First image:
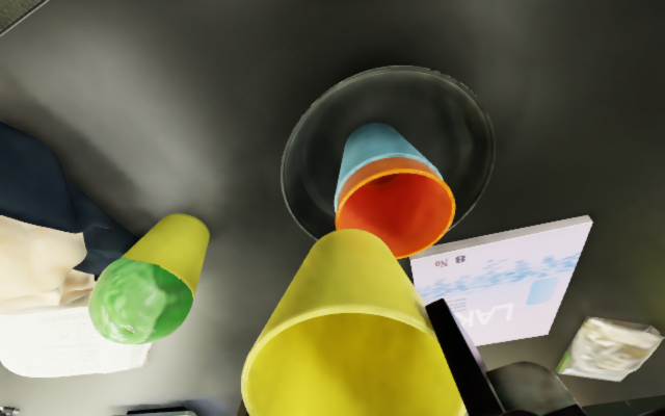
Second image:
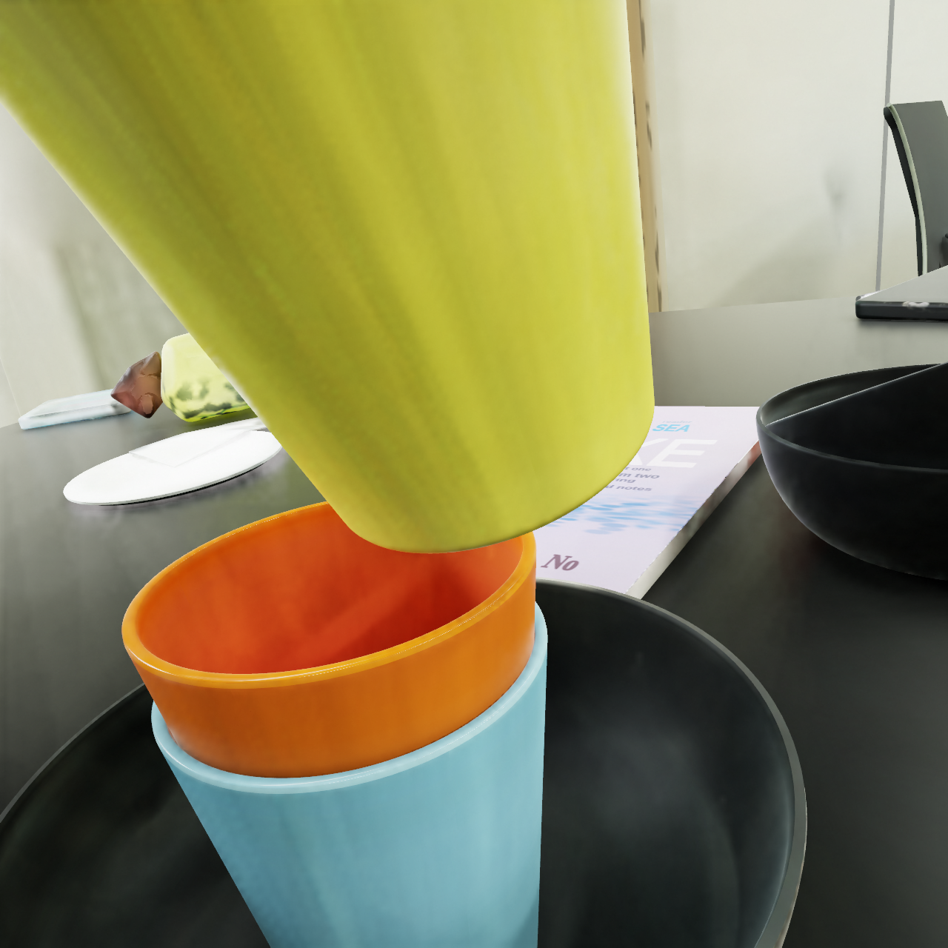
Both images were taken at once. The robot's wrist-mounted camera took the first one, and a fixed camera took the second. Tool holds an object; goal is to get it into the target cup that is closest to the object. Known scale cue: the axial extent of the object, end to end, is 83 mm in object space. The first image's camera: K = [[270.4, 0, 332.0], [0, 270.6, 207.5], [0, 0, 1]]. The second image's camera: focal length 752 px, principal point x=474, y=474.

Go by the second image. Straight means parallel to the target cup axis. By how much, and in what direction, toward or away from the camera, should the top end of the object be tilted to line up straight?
13° away from the camera
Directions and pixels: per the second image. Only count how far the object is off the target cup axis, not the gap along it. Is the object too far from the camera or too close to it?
Too close to the camera, by 16.3 mm.
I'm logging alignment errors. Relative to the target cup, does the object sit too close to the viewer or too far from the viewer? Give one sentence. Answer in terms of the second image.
It sits too close to the viewer.
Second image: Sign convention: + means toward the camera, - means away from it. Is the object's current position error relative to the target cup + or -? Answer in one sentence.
The error is +.
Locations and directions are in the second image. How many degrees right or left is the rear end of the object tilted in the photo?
14° left.
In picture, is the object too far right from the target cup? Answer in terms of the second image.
Yes
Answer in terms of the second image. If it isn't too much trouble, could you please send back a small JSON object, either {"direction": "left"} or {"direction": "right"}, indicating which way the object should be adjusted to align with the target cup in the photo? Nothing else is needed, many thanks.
{"direction": "left"}
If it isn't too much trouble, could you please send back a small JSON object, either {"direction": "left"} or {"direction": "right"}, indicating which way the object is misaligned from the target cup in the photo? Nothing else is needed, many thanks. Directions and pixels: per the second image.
{"direction": "right"}
